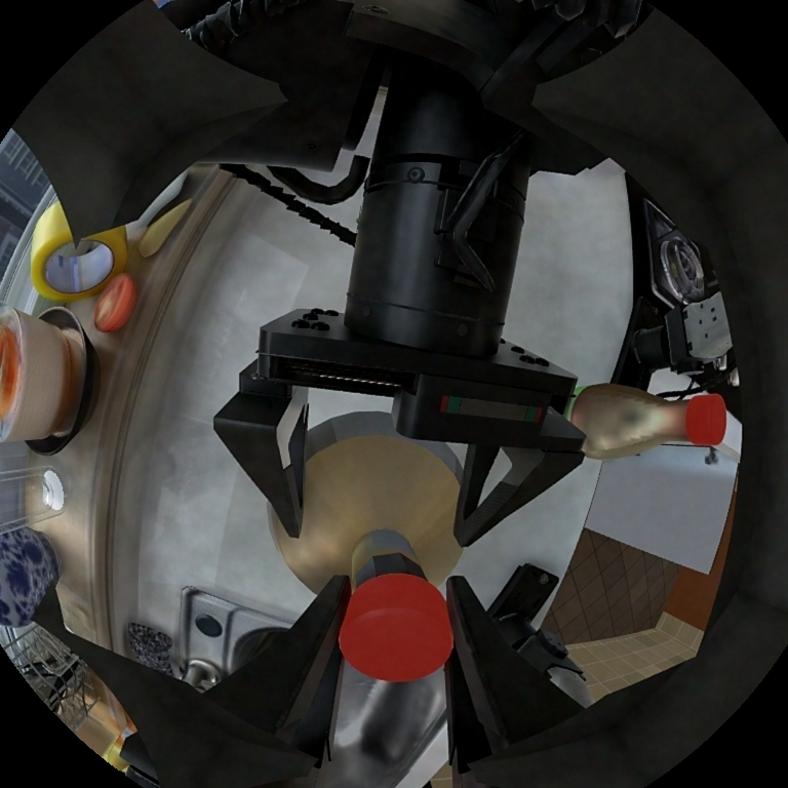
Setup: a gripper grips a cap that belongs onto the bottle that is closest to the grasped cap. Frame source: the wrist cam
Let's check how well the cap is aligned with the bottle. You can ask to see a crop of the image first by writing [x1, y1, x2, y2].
[340, 520, 500, 680]
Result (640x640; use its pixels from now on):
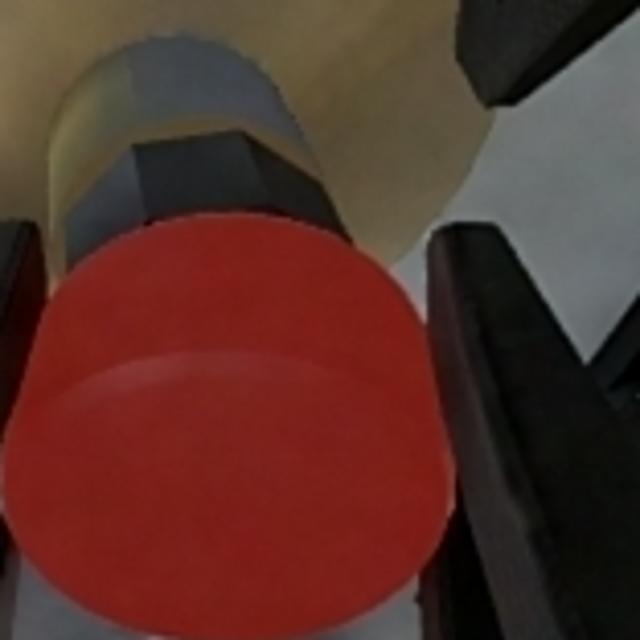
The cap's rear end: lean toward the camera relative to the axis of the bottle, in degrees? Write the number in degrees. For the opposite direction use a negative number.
0
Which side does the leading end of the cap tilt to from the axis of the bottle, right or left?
right
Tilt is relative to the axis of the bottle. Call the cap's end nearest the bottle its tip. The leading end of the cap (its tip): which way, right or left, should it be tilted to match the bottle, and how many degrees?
Left, 11°
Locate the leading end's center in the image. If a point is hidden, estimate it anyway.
(231, 361)
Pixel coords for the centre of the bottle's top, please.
(224, 333)
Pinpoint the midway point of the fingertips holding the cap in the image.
(235, 268)
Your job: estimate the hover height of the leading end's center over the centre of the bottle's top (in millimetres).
4.6 mm
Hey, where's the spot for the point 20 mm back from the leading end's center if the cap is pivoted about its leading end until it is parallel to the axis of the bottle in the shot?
(277, 509)
